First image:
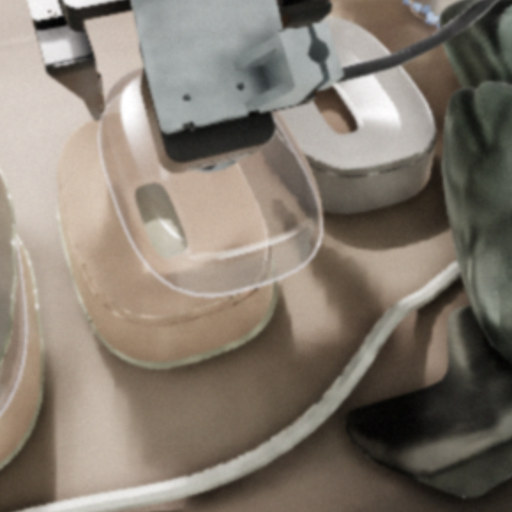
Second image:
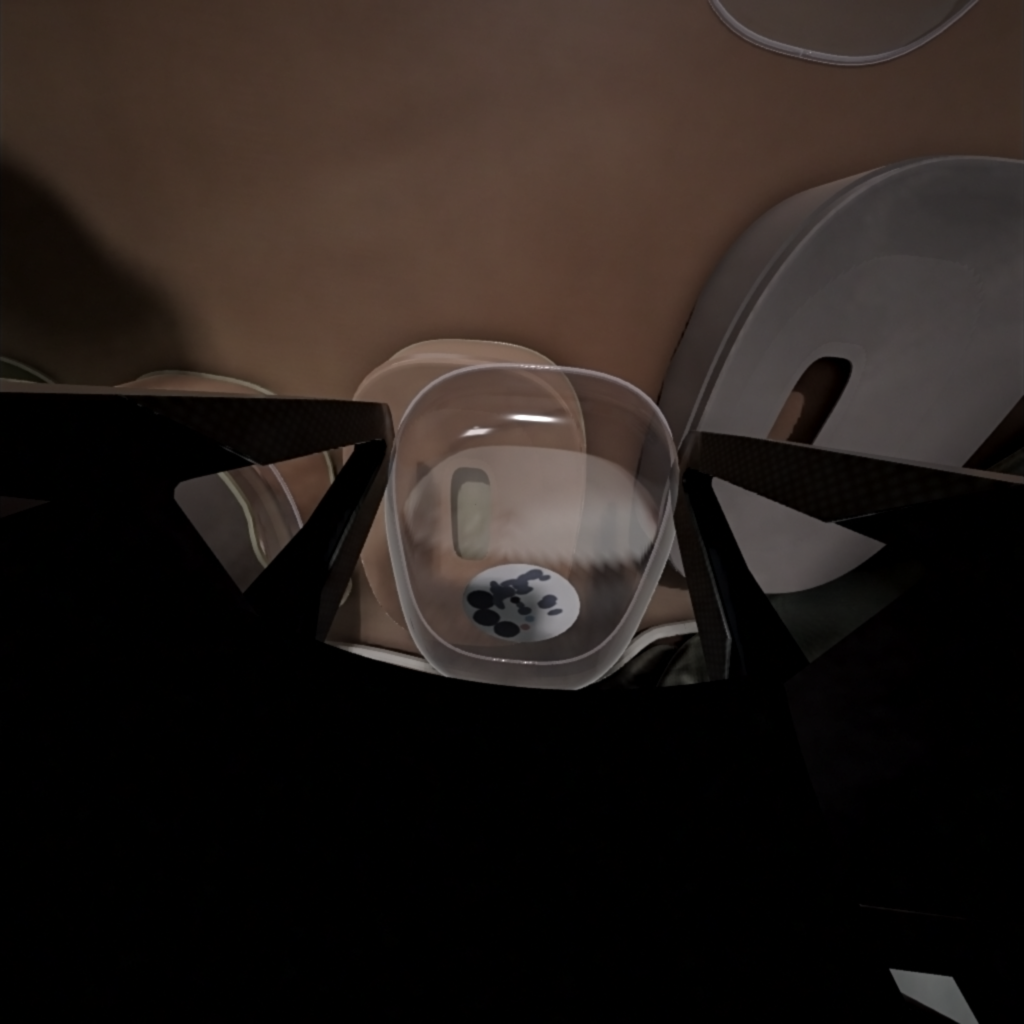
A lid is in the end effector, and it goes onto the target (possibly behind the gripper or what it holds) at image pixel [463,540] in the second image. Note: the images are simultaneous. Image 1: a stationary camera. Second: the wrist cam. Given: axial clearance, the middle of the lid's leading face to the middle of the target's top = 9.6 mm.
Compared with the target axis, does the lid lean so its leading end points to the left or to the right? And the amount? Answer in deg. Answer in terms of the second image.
right, 0.1°
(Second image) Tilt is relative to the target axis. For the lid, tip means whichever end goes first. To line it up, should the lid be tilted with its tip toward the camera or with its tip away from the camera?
Tilt it 3.7° with its tip away from the camera.
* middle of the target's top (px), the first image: (158, 196)
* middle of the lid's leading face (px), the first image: (205, 170)
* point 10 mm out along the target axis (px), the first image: (157, 182)
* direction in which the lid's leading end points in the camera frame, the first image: [-0.02, 0.66, 0.75]
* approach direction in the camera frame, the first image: [-0.01, 0.70, 0.71]
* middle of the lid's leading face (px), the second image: (522, 559)
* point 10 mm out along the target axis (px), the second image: (459, 555)
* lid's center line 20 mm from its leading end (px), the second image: (520, 601)
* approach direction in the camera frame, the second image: [0.05, -0.51, 0.86]
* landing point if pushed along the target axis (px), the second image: (523, 544)
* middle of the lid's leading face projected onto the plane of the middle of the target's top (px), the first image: (205, 183)
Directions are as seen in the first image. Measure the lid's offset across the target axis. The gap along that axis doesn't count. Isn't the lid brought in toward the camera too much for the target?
No
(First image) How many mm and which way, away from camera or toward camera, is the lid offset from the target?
7 mm away from the camera.
